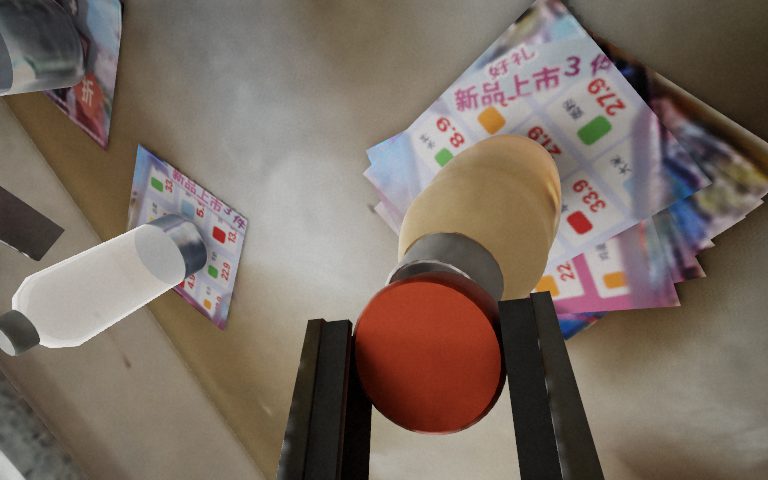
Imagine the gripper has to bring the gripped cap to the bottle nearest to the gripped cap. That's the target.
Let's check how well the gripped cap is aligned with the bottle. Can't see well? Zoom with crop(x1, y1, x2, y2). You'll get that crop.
crop(340, 210, 570, 440)
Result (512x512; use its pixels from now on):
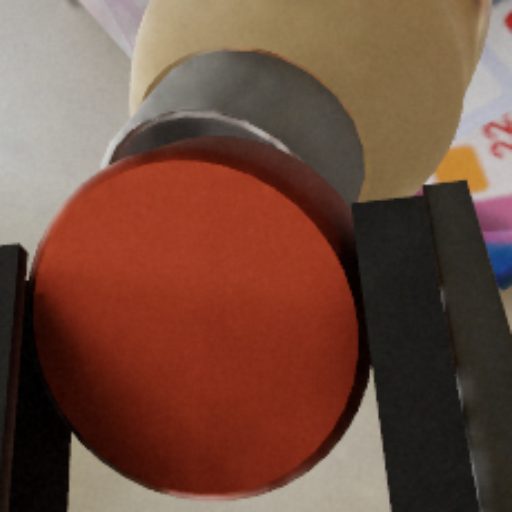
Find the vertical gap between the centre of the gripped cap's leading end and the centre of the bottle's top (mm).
11.3
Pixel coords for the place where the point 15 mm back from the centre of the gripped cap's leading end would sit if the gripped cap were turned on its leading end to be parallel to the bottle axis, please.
[181, 364]
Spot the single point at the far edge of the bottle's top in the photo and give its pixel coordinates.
[171, 298]
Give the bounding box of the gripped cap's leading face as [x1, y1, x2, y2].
[77, 136, 377, 439]
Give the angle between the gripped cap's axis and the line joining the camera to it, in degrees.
16.7
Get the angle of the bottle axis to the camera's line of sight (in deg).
39.1
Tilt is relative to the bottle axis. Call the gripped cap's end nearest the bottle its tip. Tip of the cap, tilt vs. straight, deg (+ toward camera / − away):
-26.2°
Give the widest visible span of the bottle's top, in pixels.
258
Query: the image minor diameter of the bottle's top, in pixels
194
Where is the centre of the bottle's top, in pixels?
[213, 216]
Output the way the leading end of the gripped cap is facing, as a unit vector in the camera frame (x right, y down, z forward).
[0.31, 0.00, 0.95]
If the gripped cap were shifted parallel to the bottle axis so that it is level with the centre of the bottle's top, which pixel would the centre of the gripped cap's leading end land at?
[244, 238]
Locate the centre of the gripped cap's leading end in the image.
[220, 287]
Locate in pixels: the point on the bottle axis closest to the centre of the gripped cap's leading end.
[186, 263]
